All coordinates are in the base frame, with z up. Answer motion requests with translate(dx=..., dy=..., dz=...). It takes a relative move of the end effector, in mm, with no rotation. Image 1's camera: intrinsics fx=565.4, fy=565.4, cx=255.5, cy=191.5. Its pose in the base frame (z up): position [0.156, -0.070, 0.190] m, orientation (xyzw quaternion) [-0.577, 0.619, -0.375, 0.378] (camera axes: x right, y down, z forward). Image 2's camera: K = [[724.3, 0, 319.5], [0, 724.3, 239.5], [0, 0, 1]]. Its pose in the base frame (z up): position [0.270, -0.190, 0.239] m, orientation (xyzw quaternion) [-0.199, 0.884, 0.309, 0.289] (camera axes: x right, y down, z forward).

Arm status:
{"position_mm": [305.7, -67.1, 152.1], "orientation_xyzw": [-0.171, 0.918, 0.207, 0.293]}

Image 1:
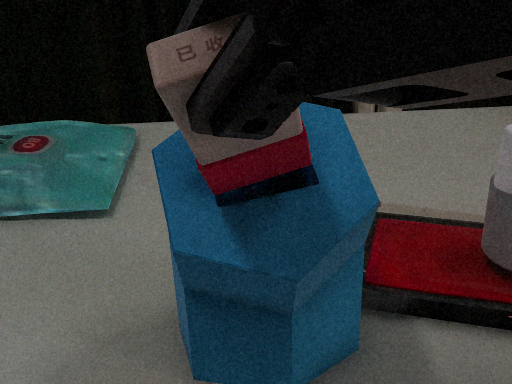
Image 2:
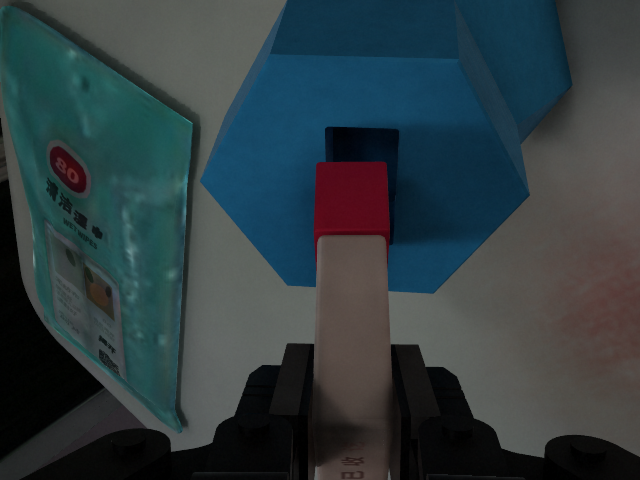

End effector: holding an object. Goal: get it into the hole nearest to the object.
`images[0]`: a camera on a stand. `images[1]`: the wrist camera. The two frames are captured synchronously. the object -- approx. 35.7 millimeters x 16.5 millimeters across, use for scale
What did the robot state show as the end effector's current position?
[305.7, -67.1, 152.1]

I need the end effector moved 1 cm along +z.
translate(dx=0.0, dy=0.0, dz=10.0)

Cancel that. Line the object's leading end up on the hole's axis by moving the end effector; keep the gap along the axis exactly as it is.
translate(dx=-1.4, dy=-2.0, dz=-0.9)
